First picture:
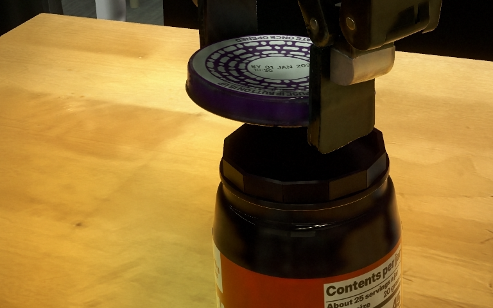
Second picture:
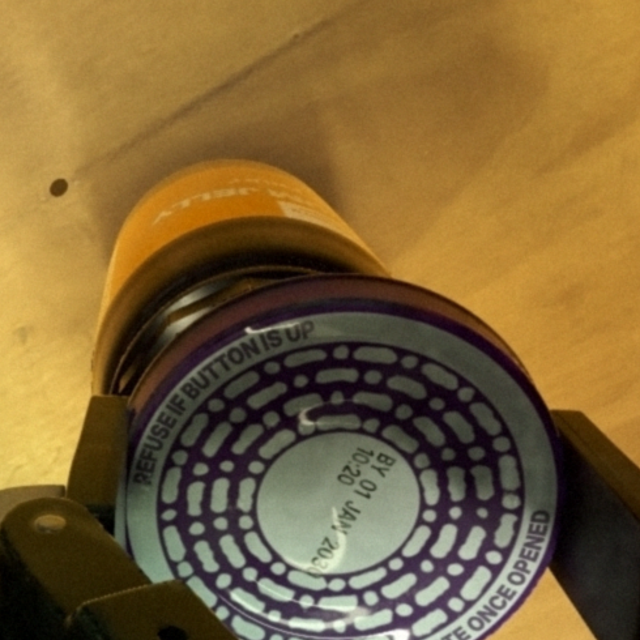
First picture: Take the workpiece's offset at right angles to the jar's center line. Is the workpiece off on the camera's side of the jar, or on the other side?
the other side
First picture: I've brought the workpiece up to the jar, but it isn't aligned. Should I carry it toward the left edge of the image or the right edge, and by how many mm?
The right edge, 7.3 mm
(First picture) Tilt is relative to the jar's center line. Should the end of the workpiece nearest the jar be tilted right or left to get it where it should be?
right
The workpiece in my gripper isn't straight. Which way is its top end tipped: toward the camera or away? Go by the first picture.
Away from the camera.
